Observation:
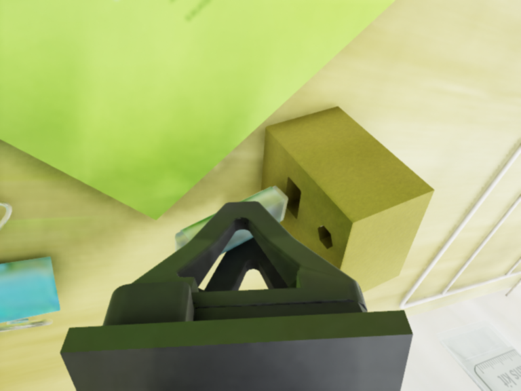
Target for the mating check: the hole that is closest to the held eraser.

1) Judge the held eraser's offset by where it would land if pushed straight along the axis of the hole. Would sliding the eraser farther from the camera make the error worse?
Yes

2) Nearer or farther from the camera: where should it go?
nearer

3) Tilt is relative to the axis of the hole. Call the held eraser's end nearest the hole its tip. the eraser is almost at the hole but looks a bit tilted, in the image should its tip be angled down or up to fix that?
its tip should be angled down.

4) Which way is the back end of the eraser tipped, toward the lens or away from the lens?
Toward the lens
